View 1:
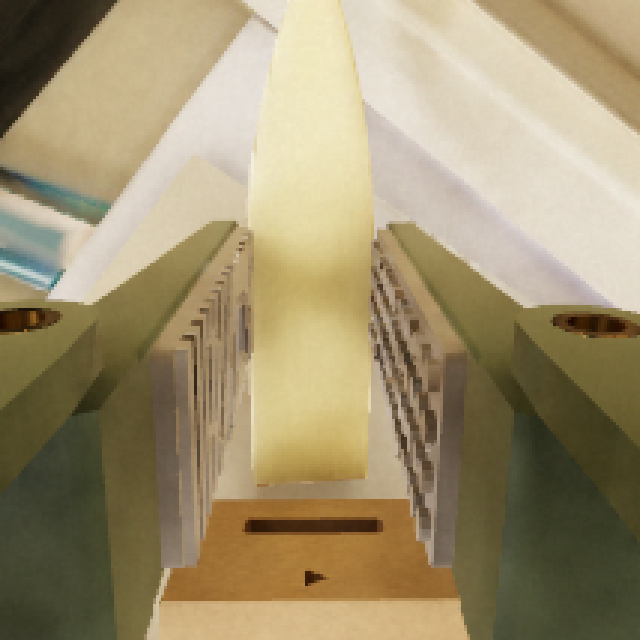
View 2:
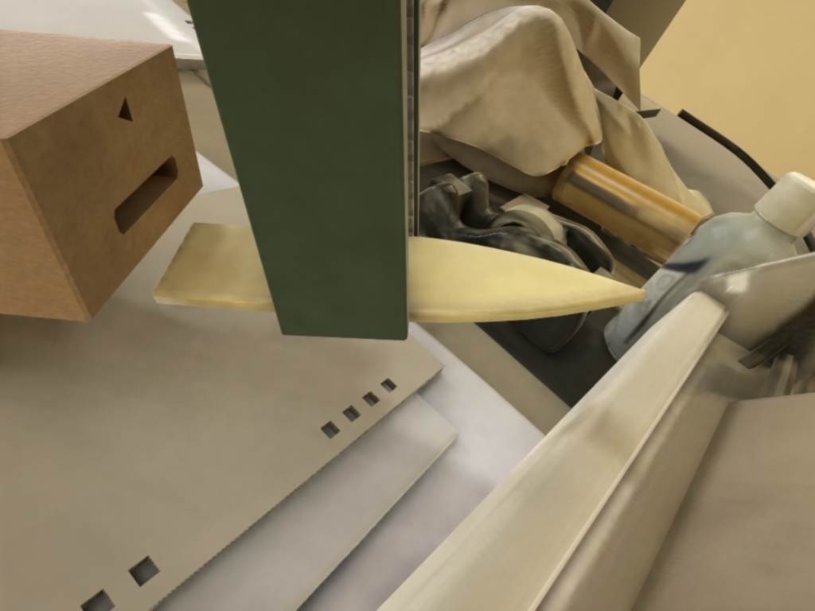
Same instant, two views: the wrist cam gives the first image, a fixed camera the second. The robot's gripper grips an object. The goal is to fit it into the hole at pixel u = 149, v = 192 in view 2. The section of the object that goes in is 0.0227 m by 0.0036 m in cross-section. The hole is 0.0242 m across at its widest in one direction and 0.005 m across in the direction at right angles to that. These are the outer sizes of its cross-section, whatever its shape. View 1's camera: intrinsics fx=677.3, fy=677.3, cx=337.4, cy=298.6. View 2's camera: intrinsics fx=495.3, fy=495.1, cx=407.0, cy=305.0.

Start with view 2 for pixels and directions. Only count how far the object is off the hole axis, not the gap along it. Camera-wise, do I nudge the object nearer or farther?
nearer

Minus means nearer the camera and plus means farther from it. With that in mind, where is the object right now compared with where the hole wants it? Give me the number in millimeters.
+9.8 mm

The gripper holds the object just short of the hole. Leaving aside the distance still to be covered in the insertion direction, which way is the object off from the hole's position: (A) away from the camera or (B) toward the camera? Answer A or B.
A

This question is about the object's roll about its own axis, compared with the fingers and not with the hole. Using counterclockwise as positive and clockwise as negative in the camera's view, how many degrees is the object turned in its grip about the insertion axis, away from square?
+9°

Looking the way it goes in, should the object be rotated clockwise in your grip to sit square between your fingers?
Yes

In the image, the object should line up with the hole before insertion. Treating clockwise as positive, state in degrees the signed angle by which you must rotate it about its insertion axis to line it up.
+9°

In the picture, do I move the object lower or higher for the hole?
Move it higher in the picture.

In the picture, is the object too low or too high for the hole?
It's too low in the picture.
